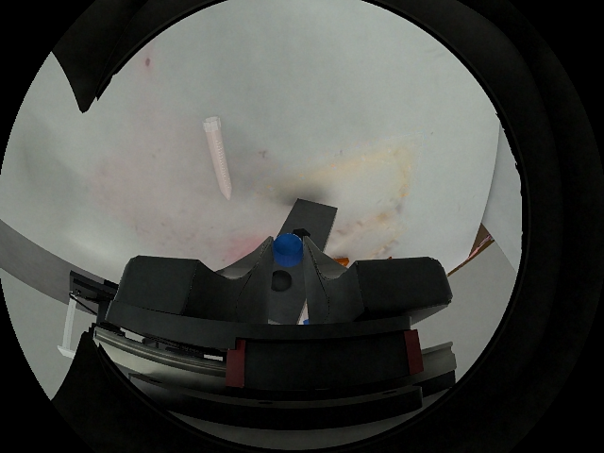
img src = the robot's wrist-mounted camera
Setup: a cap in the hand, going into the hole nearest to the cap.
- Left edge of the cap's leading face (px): (273, 256)
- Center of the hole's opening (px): (279, 280)
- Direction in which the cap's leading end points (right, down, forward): [-0.01, 0.66, 0.75]
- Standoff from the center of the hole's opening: 56.3 mm
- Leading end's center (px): (288, 254)

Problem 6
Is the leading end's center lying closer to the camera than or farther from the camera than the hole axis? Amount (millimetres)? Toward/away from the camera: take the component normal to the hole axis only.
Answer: 7.9 mm closer

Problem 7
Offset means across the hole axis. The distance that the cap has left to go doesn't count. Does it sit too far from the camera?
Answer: No.
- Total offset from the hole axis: 12.8 mm
